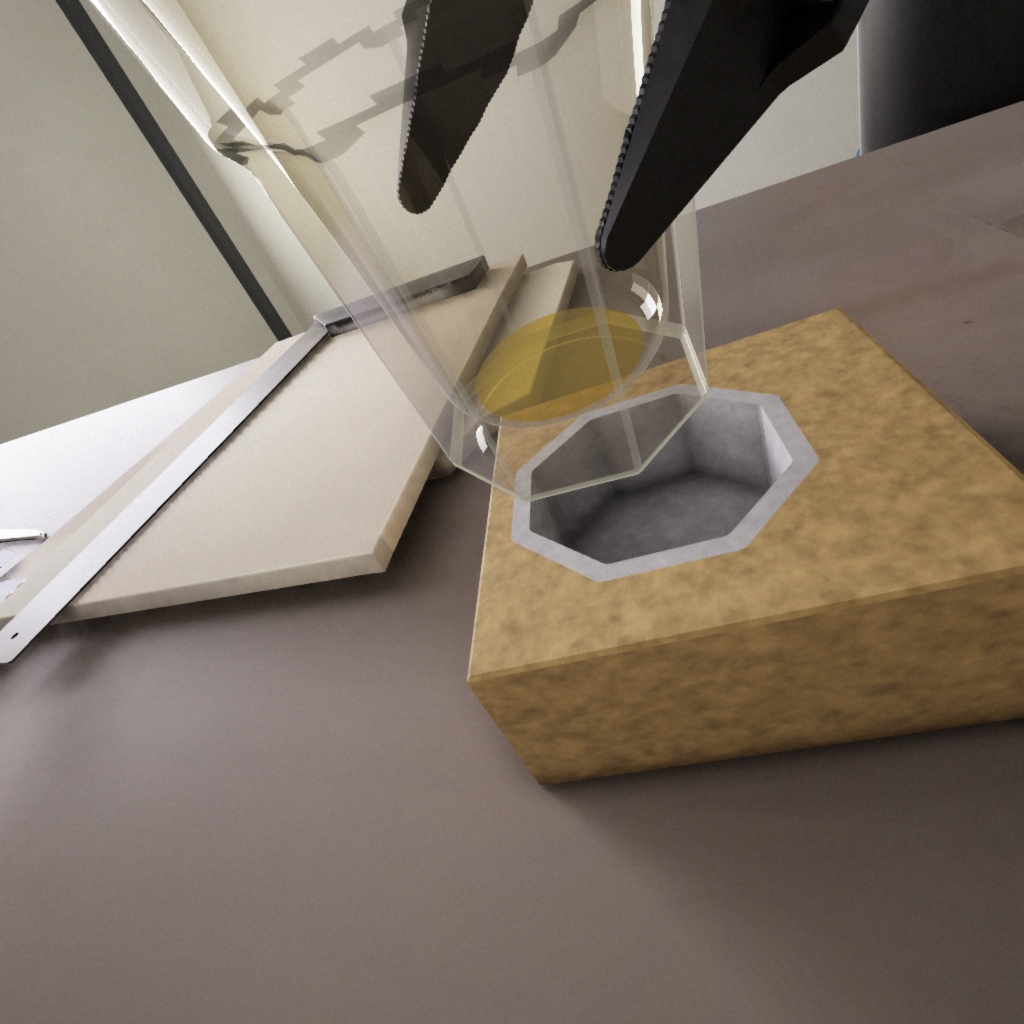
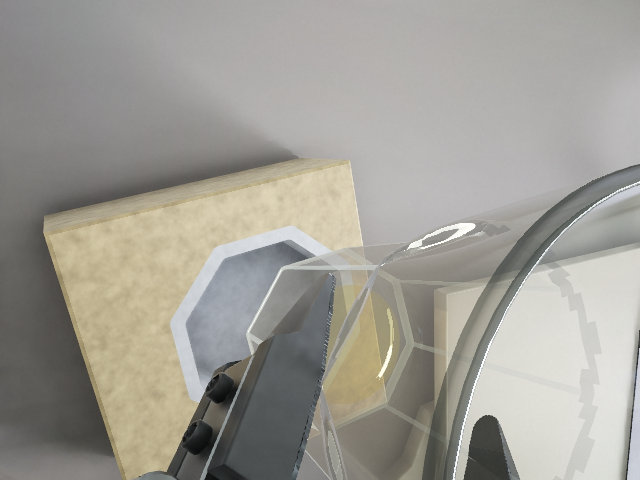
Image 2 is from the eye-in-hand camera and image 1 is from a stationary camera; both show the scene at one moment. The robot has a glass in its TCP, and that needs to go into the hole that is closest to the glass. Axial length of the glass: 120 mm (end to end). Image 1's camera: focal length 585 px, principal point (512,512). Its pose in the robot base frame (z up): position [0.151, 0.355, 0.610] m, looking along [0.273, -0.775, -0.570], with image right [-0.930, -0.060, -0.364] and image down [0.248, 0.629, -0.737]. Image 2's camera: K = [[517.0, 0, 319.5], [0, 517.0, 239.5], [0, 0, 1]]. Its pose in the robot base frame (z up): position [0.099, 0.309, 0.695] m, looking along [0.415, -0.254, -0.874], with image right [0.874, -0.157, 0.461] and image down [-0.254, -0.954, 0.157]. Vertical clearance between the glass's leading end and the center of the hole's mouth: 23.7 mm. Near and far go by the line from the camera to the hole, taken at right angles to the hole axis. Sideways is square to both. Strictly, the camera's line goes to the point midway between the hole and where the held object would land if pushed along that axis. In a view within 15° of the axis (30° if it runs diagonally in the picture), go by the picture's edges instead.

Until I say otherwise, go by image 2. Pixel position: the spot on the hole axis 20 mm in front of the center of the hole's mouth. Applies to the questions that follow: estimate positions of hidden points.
(296,344)
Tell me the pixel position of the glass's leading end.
(333,338)
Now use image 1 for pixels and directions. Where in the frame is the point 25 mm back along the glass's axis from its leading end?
(539,312)
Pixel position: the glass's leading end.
(571,401)
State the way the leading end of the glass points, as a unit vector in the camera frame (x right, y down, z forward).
[0.34, 0.62, 0.71]
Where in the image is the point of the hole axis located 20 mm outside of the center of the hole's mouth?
(626,400)
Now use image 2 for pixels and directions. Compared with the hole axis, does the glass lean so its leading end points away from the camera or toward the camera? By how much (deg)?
away, 9°
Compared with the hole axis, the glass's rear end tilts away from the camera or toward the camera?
toward
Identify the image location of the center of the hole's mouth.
(274,327)
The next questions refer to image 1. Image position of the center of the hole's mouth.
(646,466)
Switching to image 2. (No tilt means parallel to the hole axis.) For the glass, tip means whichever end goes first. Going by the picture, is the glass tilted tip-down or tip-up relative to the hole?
tip-down
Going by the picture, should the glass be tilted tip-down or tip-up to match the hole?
tip-up
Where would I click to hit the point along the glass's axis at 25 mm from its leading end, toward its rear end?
(367,351)
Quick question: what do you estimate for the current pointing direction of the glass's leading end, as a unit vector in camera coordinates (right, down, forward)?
[-0.40, 0.01, 0.92]
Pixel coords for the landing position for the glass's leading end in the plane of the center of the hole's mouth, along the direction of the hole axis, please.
(303,318)
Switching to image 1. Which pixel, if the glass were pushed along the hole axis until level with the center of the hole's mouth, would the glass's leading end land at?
(598,477)
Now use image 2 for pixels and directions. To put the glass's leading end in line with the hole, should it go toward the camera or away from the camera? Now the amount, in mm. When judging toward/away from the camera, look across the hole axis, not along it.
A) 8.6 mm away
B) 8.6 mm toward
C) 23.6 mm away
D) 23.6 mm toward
B
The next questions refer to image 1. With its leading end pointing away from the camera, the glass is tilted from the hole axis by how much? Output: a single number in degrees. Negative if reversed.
11
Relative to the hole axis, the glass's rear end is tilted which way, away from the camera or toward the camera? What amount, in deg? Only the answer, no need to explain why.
toward, 11°
